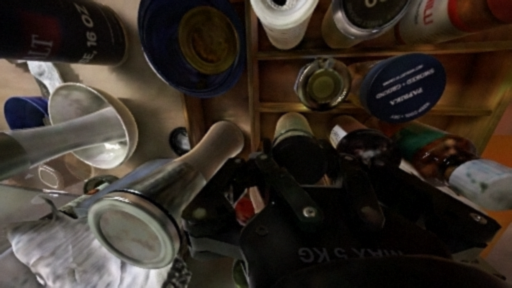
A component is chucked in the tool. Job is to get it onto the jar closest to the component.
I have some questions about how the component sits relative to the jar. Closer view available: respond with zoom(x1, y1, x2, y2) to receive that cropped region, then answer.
zoom(240, 100, 340, 200)
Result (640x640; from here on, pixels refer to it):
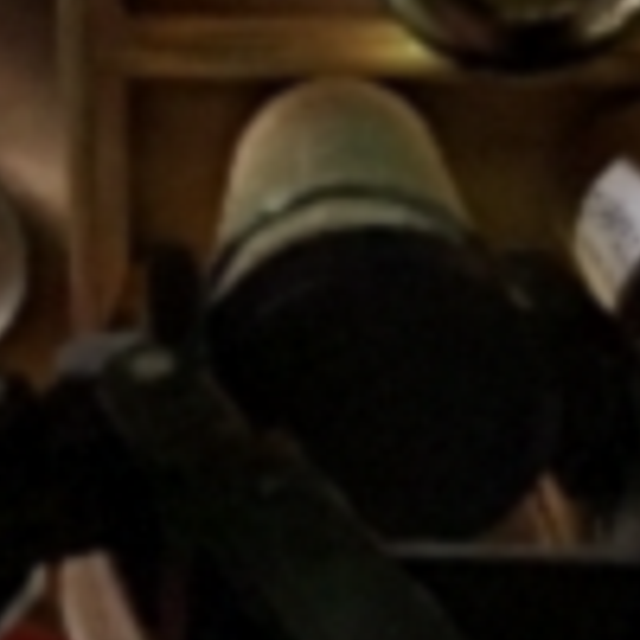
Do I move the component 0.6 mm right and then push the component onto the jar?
Not yet. That move goes the wrong way. Tilt the component's back end 7.7° left and 7.4° closer to the camera, pivoting on its leading end. Move the component 0.6 mm left. Then push it straight on.
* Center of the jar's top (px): (352, 356)
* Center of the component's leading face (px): (358, 383)
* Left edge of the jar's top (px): (206, 369)
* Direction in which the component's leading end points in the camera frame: [0.01, -0.46, 0.89]
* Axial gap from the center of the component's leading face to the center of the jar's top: 8.1 mm
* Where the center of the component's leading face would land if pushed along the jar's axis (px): (356, 358)
